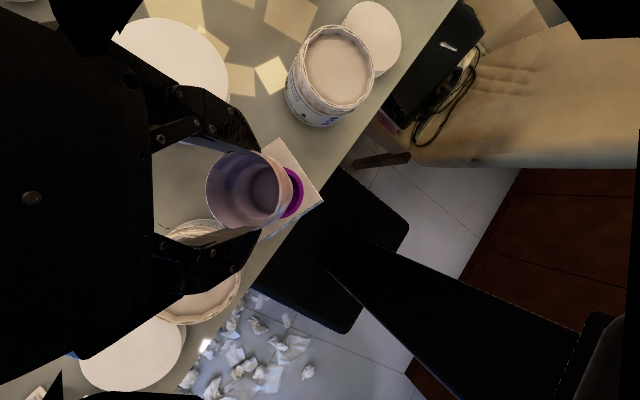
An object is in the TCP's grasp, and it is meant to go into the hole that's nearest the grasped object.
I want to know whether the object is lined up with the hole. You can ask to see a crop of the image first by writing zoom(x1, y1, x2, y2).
zoom(220, 130, 330, 240)
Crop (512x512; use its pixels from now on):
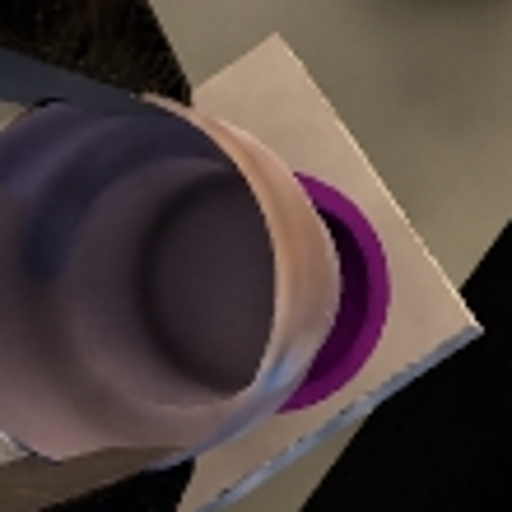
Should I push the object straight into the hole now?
Not yet. Tilt the object's tail end 8° toward the top of the picture and 5° nearer to the camera, pivoting on its leading end. Then slide it straight in.
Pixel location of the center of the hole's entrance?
(268, 291)
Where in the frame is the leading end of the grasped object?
(240, 281)
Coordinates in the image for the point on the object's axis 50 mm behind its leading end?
(118, 283)
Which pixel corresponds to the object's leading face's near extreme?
(336, 315)
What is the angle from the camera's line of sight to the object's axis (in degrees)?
23°
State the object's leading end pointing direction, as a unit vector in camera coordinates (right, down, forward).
[0.20, -0.05, 0.98]
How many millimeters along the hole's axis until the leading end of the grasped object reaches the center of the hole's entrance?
Unclear from this far: probably 16 to 42 mm. A closer look would help.
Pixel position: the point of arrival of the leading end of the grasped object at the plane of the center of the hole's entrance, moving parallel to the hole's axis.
(266, 290)
